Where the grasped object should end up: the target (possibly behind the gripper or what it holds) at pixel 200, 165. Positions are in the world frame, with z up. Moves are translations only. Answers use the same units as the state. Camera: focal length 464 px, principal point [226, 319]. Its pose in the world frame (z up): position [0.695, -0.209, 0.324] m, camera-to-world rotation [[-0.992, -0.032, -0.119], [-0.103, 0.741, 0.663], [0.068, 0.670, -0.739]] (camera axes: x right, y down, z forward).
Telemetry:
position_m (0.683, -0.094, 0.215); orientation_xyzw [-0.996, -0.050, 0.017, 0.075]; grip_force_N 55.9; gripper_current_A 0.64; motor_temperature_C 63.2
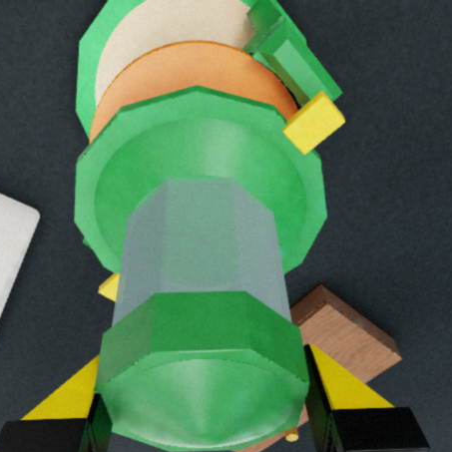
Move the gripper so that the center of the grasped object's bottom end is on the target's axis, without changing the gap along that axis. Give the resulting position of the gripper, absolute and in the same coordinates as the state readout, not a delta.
(0.683, -0.095, 0.215)
